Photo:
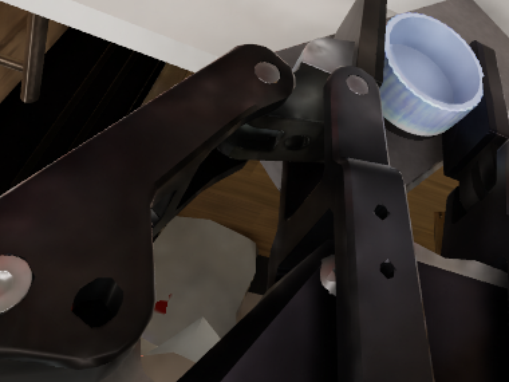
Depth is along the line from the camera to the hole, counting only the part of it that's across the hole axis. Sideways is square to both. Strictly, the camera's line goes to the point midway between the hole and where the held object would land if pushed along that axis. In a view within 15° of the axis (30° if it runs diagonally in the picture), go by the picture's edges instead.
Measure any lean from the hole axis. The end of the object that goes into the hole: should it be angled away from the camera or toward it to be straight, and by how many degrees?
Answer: Toward the camera, 2°

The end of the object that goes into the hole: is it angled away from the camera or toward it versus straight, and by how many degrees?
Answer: Away from the camera, 2°

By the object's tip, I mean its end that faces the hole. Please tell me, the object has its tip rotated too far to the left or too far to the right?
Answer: Too far to the left.

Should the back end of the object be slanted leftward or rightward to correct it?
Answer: It should be slanted leftward.

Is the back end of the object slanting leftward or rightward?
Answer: It slants rightward.

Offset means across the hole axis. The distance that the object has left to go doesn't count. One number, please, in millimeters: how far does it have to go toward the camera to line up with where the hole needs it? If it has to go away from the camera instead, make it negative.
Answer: -13.9 mm
